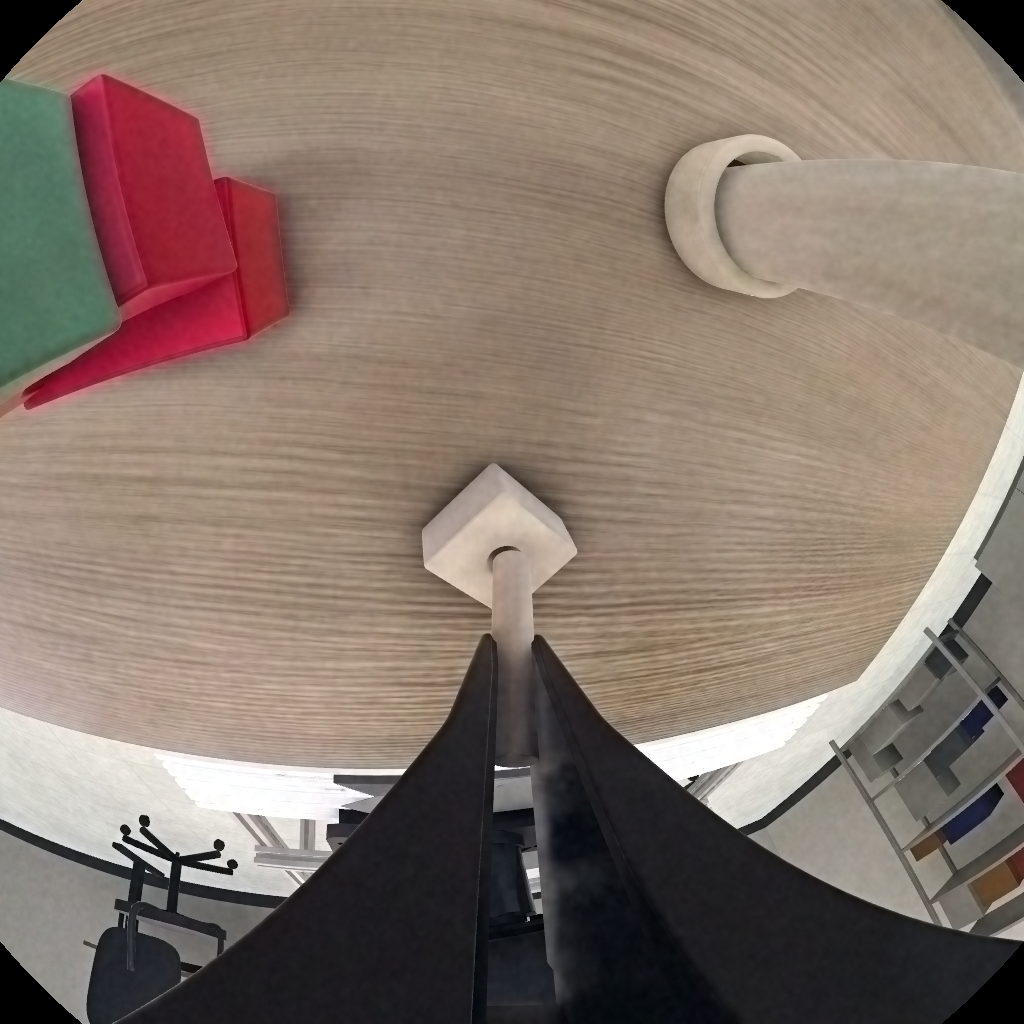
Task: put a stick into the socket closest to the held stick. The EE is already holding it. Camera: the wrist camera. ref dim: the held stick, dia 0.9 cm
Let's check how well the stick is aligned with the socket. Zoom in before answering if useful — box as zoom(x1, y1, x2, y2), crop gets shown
zoom(410, 500, 640, 730)
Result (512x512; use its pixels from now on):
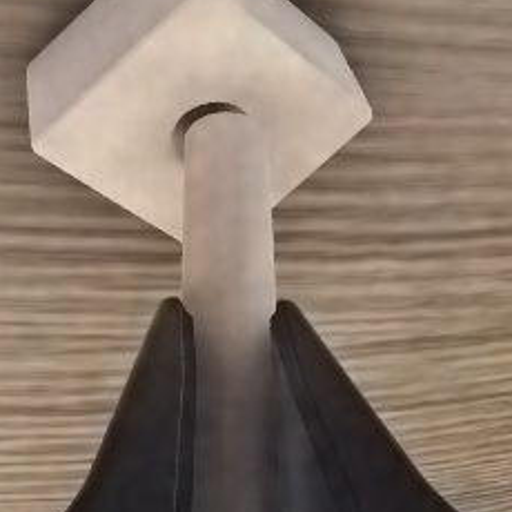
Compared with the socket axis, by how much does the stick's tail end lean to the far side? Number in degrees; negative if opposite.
+8
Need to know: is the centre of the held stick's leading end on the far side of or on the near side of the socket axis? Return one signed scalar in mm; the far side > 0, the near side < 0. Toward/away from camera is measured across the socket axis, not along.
-4.1
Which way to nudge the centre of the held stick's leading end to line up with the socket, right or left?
left
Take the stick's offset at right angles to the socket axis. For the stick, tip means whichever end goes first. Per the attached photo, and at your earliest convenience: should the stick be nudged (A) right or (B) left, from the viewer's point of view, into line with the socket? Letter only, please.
B
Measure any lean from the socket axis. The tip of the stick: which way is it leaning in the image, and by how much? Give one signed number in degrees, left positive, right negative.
-13°
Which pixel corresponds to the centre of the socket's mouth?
[212, 138]
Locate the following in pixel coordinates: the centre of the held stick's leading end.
[226, 137]
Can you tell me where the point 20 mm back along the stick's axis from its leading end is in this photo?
[228, 294]
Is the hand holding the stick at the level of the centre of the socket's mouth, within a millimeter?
no
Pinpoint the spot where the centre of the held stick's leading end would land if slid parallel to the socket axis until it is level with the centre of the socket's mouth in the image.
[216, 107]
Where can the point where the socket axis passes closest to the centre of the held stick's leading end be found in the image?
[222, 169]
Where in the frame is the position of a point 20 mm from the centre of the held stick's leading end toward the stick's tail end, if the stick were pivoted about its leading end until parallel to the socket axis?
[268, 268]
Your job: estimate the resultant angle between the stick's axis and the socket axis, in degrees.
15
